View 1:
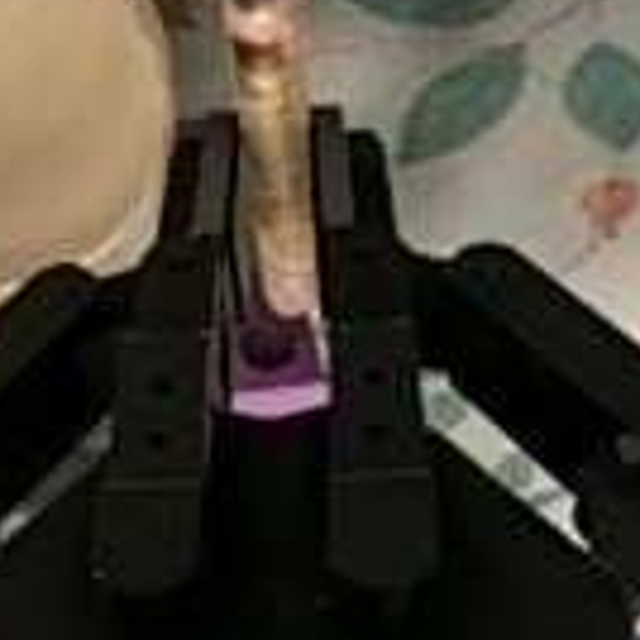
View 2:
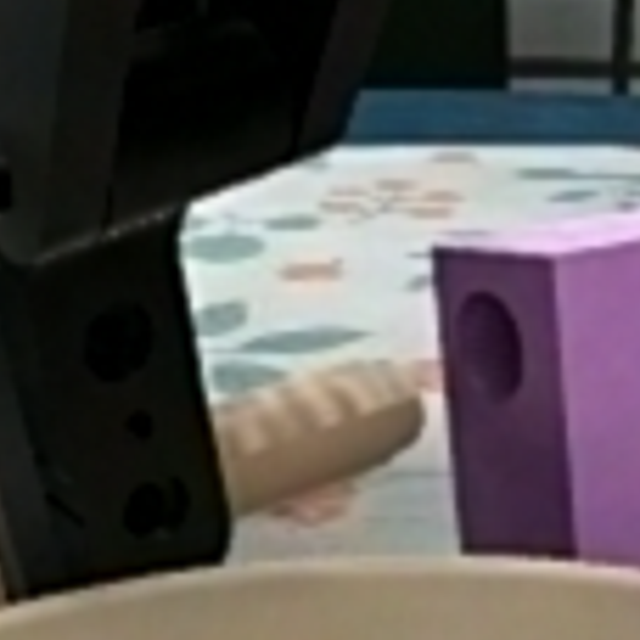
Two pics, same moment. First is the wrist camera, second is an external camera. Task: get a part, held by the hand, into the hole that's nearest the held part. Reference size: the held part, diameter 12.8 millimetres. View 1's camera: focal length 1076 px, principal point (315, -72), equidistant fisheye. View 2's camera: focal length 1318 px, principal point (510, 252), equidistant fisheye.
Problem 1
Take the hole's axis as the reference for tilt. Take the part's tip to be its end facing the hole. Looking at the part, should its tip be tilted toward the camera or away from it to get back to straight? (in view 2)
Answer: toward

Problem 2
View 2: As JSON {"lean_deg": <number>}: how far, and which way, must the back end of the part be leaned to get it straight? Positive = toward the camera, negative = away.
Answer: {"lean_deg": -9}

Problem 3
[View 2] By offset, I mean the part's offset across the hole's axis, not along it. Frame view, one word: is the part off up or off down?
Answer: down

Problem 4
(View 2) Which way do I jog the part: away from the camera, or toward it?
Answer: toward

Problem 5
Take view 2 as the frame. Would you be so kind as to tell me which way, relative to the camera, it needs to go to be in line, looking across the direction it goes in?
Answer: Toward the camera

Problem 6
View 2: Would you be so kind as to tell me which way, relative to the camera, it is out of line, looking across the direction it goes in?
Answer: Away from the camera

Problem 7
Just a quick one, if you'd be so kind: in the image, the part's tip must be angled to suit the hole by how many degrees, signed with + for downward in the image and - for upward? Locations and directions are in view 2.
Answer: +5°

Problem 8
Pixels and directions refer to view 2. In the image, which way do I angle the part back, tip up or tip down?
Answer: Tip down
